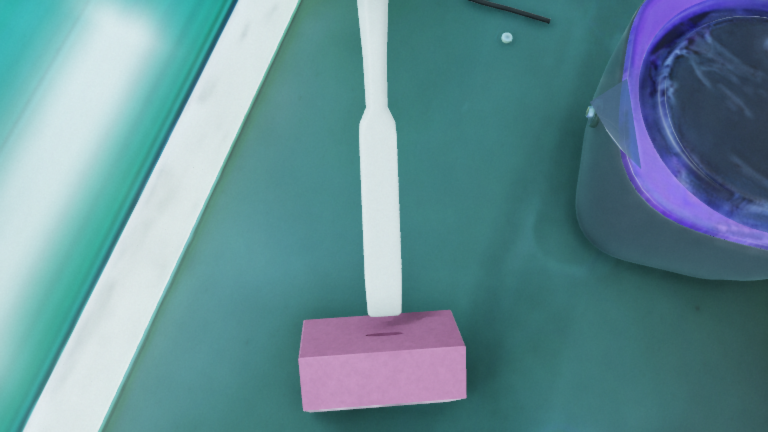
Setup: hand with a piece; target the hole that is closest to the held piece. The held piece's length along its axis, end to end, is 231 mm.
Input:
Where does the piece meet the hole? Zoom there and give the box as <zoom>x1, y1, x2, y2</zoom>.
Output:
<zoom>280, 170, 470, 360</zoom>
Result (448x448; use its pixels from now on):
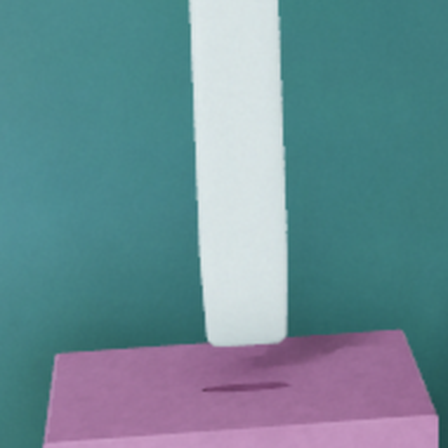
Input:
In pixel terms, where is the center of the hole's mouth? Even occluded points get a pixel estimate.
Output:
[246, 387]
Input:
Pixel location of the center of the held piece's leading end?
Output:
[247, 344]
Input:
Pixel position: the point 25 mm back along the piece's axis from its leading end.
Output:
[242, 234]
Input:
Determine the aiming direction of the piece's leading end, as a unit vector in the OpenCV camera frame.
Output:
[0.04, 0.95, 0.30]
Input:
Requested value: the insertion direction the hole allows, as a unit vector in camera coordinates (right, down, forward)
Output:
[0.05, 0.96, 0.28]
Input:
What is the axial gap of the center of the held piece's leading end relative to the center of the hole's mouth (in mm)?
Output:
6.6
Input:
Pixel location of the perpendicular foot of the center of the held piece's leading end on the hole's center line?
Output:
[245, 358]
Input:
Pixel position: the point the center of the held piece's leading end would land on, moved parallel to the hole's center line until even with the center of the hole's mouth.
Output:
[248, 372]
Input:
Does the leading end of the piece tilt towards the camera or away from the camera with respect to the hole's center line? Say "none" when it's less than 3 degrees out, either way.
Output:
none
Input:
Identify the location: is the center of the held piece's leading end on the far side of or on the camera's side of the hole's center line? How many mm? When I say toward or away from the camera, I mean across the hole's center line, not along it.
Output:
6.7 mm to the far side
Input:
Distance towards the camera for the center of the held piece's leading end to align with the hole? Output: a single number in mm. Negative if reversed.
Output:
+6.7
